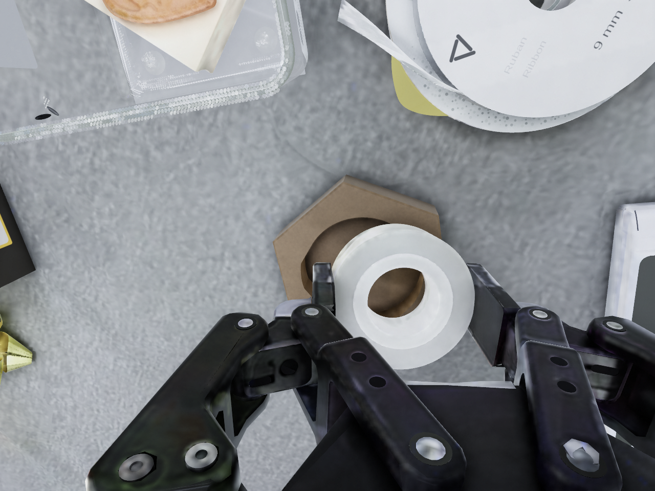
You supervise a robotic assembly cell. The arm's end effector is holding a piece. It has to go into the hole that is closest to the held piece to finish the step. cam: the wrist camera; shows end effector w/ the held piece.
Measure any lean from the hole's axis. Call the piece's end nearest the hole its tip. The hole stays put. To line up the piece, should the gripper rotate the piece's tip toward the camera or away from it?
Rotate the tip 10° toward the camera.

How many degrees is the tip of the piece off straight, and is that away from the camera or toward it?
10°, away from the camera

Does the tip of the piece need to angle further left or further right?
Further right

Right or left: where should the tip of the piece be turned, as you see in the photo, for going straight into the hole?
right

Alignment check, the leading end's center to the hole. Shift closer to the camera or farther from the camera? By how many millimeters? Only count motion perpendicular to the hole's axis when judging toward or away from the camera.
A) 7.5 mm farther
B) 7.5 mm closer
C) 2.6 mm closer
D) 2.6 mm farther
D

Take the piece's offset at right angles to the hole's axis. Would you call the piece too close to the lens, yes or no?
Yes

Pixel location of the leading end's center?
[390, 287]

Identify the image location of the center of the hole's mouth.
[361, 273]

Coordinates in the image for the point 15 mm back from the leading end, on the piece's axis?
[397, 298]

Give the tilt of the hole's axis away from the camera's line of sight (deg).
24°

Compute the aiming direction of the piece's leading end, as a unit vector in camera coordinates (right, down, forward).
[-0.03, -0.18, 0.98]

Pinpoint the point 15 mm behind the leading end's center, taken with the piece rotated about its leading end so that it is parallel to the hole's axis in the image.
[391, 304]

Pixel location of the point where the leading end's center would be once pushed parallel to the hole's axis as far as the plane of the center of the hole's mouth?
[390, 270]
